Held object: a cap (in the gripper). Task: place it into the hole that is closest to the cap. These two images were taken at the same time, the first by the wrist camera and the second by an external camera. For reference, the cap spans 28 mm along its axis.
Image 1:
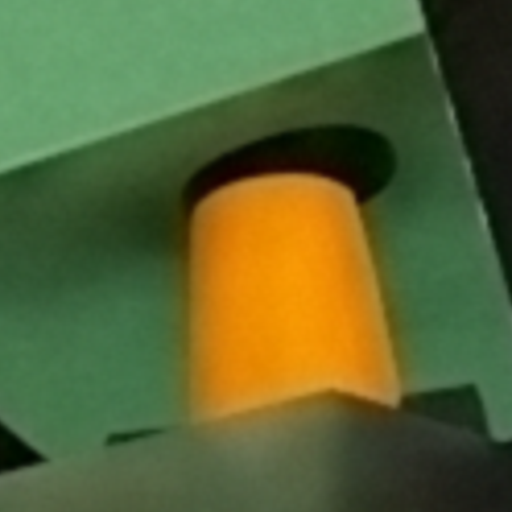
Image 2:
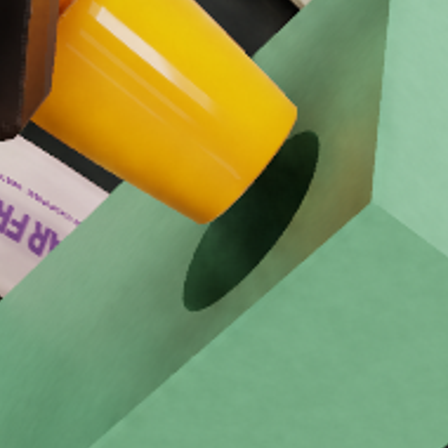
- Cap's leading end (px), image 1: (273,205)
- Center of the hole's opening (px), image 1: (289,184)
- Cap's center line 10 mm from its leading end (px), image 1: (285,307)
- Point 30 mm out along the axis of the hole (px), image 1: (371,479)
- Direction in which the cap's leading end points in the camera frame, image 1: [-0.11, -0.95, 0.30]
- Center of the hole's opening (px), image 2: (250,218)
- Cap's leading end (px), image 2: (250,167)
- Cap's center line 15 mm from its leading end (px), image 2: (131,70)
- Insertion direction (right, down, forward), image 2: [0.70, 0.59, 0.40]
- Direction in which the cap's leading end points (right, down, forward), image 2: [0.72, 0.64, 0.27]
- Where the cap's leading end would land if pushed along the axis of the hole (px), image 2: (277,186)
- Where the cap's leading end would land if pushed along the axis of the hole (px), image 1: (264,172)

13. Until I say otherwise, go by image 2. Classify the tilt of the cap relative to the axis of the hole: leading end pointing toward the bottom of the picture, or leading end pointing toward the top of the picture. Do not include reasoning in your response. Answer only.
Down

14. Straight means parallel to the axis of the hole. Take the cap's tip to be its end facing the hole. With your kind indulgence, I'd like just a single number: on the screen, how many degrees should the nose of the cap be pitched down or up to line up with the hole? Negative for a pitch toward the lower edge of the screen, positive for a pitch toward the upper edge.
+3°

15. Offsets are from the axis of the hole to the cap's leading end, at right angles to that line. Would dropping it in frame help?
Yes

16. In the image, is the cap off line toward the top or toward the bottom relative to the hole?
Toward the top

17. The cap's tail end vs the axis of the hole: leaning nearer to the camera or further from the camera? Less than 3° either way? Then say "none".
Further

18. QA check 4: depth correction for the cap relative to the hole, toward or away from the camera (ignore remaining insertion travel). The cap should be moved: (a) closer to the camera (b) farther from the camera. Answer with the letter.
b

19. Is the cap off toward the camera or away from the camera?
toward the camera
